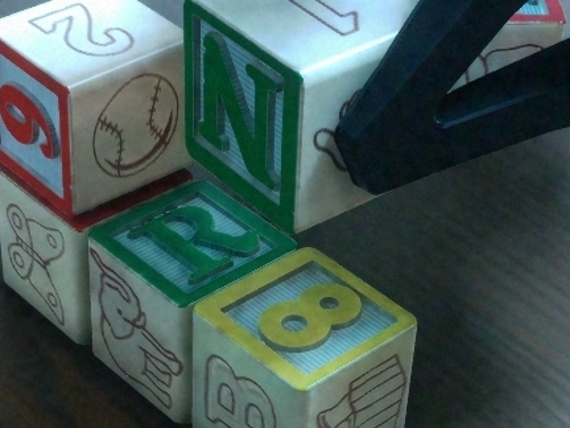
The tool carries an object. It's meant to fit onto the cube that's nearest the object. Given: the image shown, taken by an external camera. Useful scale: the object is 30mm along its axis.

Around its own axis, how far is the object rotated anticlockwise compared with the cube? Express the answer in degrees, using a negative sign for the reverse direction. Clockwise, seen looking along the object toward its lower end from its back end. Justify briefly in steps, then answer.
Across its lower end, its midline runs from (237, 196) to (377, 136)
Matched to the cube, that would run from (241, 199) to (373, 133)
So it's rolled about 4° clockwise
=> -4
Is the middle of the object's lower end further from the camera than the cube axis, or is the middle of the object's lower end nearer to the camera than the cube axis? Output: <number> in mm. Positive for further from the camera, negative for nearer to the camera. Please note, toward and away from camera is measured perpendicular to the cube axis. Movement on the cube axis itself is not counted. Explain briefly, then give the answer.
Lower end at (309, 165), cube at (305, 313)
Gap along the axis ≈ 32.8 mm
Pushed straight on, it lands at (299, 317)
Its miss has a component of 4.6 px nearer to the camera
Scale that way ≈ 3.55 px/mm
Offset = 4.6 / 3.55 = 1.3 mm
=> -1.3
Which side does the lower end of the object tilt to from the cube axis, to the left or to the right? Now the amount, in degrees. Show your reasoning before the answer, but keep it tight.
Lower end at (309, 165)
30 mm back along its center line: (317, 3)
If it were straight, that would be at (320, 2)
The difference has a component of 2.8 px to the left
At about 6.52 px/mm, that's 2.8 / 6.52 = 0.4 mm
Its back end leans asin(0.4 / 30) = 1° that way, so its lower end points to the right
=> 1° right
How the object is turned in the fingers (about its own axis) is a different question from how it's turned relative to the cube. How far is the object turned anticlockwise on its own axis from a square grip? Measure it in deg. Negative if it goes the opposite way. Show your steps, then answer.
Across its lower end, its midline runs from (237, 196) to (377, 136)
Square in the fingers, that would run from (237, 196) to (377, 135)
So it's rolled about 1° clockwise
=> -1
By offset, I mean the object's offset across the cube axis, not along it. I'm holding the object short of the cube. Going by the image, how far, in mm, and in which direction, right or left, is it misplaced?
1.1 mm, left
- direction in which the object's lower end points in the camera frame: [-0.03, 0.76, 0.64]
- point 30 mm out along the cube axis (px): (315, 175)
